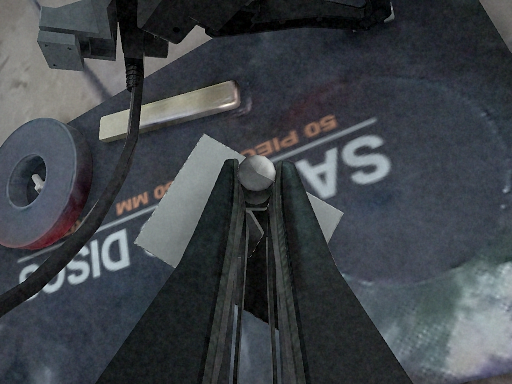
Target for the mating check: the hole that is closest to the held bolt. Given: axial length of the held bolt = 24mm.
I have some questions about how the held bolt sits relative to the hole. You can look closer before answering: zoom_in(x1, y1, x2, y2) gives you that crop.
zoom_in(170, 110, 380, 320)
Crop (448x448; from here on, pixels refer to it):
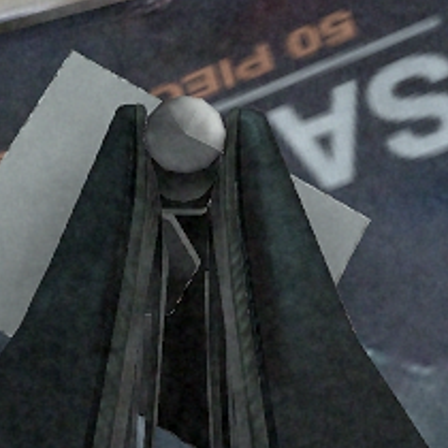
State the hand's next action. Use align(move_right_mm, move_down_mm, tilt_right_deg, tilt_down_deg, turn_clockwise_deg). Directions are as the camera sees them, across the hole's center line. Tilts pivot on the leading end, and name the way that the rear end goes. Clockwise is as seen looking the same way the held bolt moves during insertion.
align(-6.1, 11.1, 0, 2, 0)
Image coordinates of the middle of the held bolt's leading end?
[181, 178]
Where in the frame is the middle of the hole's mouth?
[137, 260]
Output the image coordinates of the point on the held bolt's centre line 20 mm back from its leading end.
[185, 143]
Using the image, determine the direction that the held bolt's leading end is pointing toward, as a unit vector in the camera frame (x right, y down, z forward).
[-0.02, 0.20, 0.98]
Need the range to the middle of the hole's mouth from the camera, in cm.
10.3 cm
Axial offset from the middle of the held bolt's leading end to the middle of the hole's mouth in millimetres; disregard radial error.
Hard to tell from nearly end-on: about 0 to 10 mm. A look from the side would help.
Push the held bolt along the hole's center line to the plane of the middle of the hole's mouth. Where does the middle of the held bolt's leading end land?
[181, 181]
